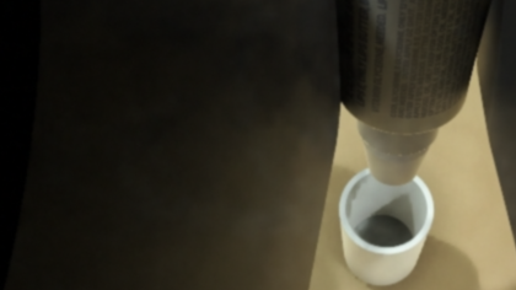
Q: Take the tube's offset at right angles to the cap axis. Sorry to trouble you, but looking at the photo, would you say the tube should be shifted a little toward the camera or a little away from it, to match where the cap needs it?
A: away

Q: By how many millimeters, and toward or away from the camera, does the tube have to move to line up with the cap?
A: 2 mm away from the camera.

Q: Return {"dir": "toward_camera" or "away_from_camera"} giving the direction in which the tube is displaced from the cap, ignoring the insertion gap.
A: {"dir": "toward_camera"}

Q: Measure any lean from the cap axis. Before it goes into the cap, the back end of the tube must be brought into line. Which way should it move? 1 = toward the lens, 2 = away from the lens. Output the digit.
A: 1
